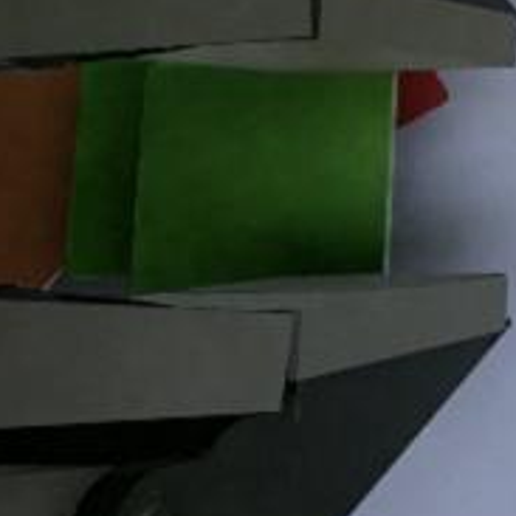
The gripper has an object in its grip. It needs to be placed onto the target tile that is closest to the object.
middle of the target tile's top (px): (202, 165)
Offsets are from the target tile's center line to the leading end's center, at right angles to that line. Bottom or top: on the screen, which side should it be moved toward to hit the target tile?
top
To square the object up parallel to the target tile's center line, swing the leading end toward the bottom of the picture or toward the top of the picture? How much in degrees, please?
down, 1.1°
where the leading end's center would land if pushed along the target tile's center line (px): (276, 176)
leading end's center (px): (273, 174)
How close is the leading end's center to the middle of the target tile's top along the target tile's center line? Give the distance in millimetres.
Unclear from nearly end-on: about 0 to 18 mm. A look from the side would settle it.
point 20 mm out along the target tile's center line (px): (188, 161)
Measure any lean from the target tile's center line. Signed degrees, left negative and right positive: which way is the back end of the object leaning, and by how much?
-13.7°
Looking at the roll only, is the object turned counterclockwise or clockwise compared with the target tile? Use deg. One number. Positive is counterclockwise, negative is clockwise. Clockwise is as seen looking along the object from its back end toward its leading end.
0.1
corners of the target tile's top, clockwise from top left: (81, 56), (330, 61), (318, 268), (62, 280)
